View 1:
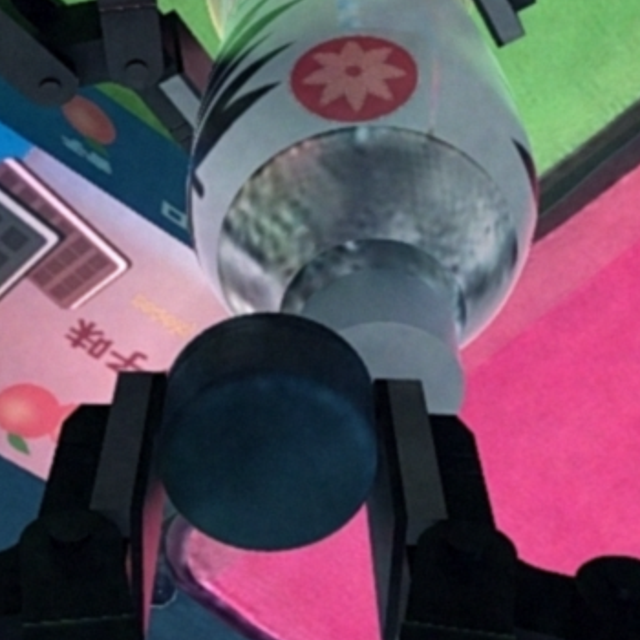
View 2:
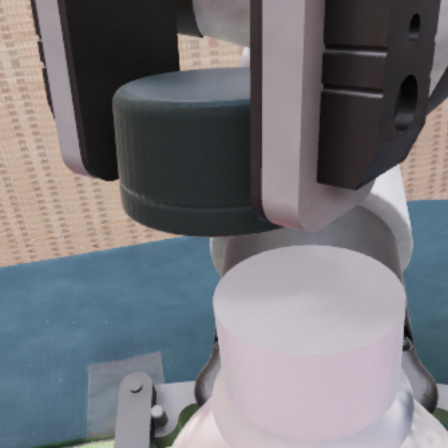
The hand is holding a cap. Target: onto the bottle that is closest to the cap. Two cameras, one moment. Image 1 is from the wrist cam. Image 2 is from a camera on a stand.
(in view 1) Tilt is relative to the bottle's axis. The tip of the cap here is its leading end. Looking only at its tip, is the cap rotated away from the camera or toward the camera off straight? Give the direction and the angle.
Away from the camera, 4.9°
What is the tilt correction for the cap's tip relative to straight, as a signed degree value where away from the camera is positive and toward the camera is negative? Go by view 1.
-4.9°
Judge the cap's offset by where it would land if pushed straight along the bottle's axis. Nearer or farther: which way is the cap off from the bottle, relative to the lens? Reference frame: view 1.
Nearer
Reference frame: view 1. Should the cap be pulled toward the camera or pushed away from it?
pushed
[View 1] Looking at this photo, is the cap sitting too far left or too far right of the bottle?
It's sitting too far left.
